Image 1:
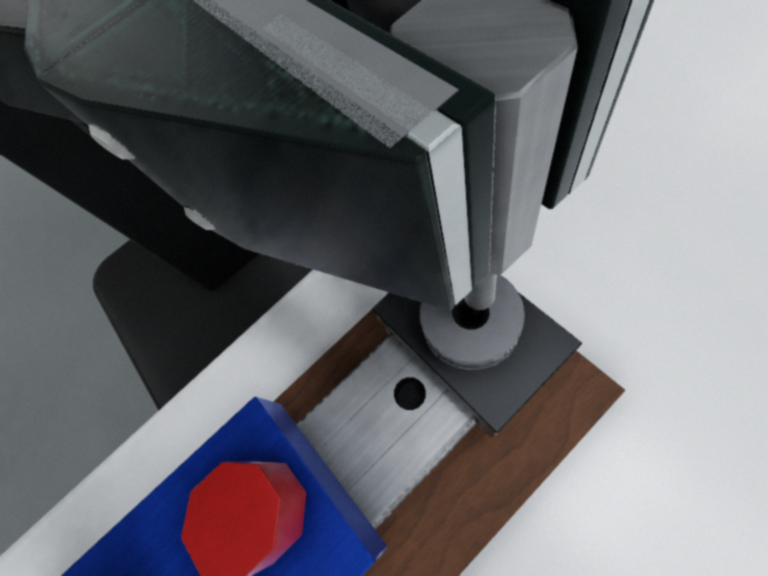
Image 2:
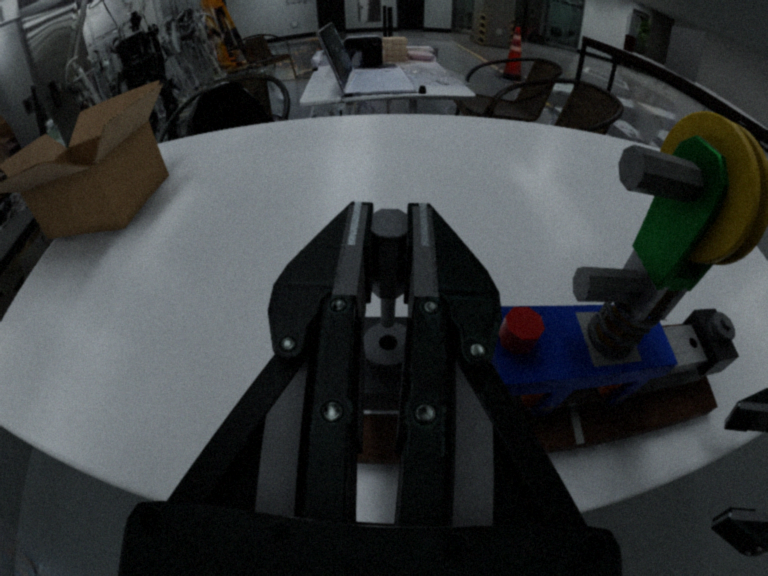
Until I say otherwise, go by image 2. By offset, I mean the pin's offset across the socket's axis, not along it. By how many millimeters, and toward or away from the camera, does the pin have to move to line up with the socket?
2 mm toward the camera.
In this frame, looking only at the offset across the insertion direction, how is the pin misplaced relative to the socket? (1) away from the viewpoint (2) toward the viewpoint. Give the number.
1
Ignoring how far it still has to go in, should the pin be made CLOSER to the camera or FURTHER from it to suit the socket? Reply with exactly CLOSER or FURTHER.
CLOSER
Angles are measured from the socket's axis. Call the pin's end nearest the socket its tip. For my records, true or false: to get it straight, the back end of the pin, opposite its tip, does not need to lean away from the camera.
False
